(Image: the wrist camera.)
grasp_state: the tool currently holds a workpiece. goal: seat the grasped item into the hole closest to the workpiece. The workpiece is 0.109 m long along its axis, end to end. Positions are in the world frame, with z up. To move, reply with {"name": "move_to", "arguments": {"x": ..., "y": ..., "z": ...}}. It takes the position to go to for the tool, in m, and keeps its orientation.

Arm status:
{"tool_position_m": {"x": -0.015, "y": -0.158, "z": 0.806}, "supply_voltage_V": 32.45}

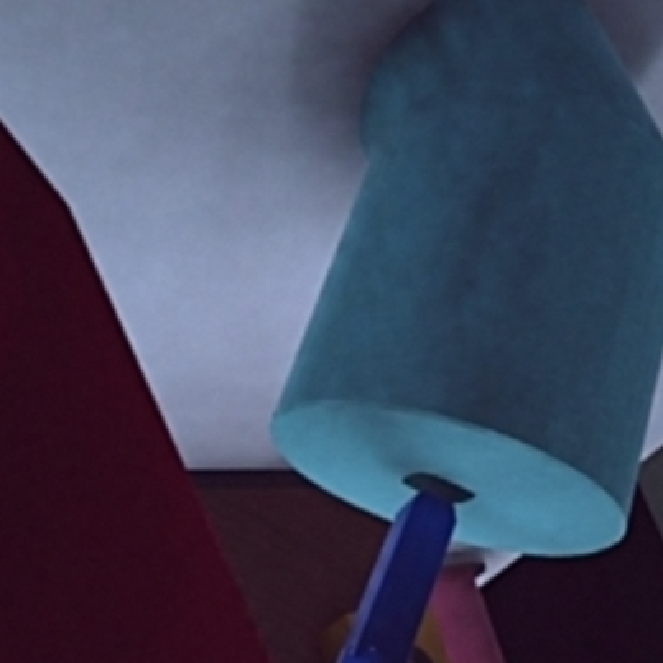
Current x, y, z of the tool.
{"x": -0.015, "y": -0.158, "z": 0.806}
